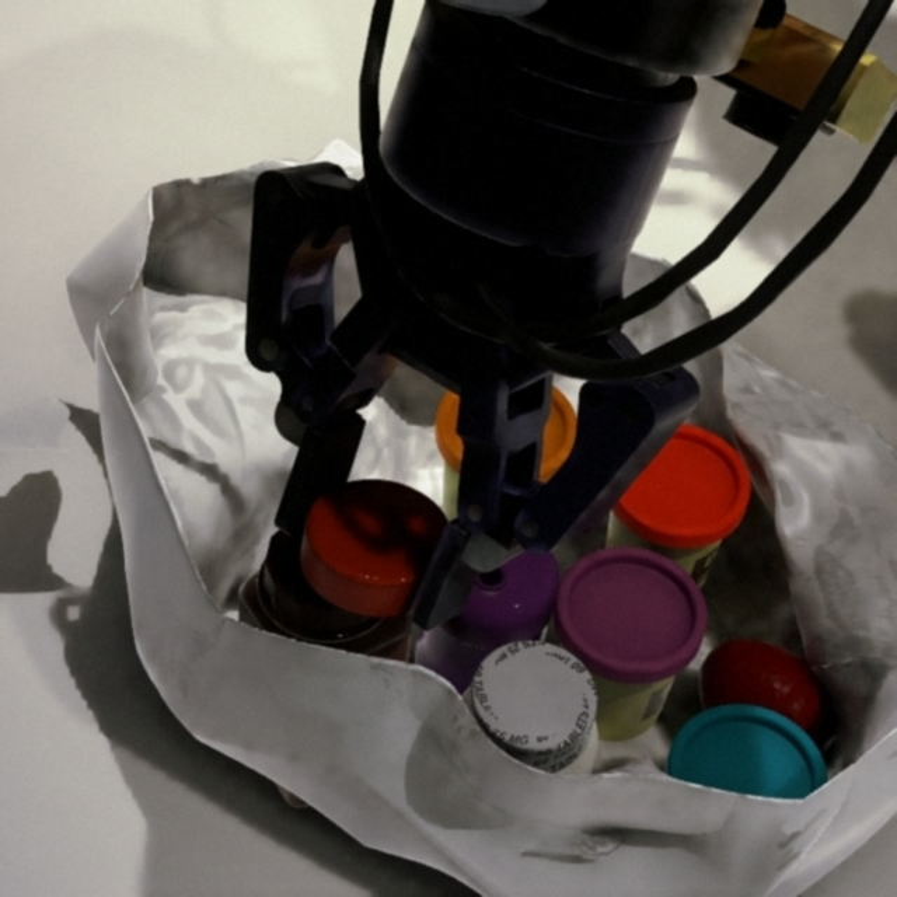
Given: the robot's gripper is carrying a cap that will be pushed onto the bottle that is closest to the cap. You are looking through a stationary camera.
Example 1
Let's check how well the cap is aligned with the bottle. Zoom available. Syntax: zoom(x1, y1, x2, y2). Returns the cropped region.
zoom(230, 430, 550, 750)
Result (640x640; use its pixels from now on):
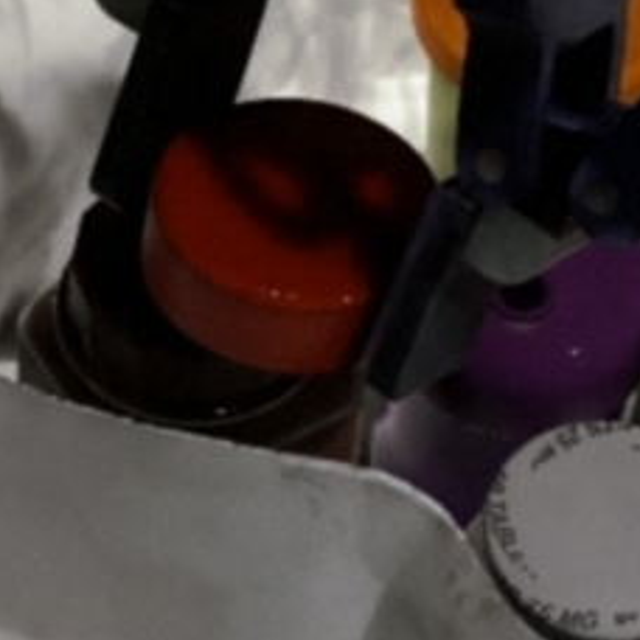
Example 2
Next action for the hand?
Swing the cap's rear end 3 degrees left and 9 degrees towards the camera, pivoting on its lower end. Move the cap 13.8 mm left and 5.1 mm away from the camera. Then push it straight on.
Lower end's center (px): (288, 264)
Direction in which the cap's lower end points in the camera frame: [-0.14, 0.74, 0.66]
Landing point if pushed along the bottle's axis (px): (286, 292)
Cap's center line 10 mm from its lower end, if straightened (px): (292, 224)
